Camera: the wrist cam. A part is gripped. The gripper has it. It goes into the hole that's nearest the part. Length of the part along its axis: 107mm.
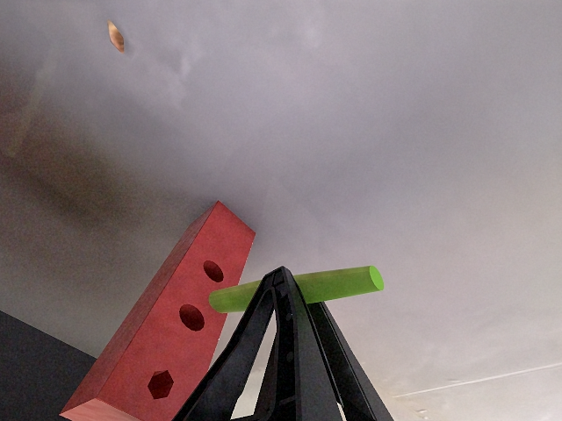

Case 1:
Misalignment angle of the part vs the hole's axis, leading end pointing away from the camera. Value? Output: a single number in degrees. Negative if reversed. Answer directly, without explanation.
10
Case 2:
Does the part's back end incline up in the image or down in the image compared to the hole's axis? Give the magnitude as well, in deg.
down, 11°
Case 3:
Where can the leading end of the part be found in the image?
(216, 302)
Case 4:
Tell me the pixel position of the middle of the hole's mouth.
(192, 317)
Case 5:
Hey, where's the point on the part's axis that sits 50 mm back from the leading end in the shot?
(271, 294)
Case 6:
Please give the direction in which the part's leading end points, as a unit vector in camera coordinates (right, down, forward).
[-0.70, 0.30, 0.65]
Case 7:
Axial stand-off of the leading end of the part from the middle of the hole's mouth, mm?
26.4 mm
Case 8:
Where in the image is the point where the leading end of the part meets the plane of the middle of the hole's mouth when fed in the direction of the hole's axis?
(191, 316)
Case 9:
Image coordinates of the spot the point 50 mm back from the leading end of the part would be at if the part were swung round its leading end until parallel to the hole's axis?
(273, 269)
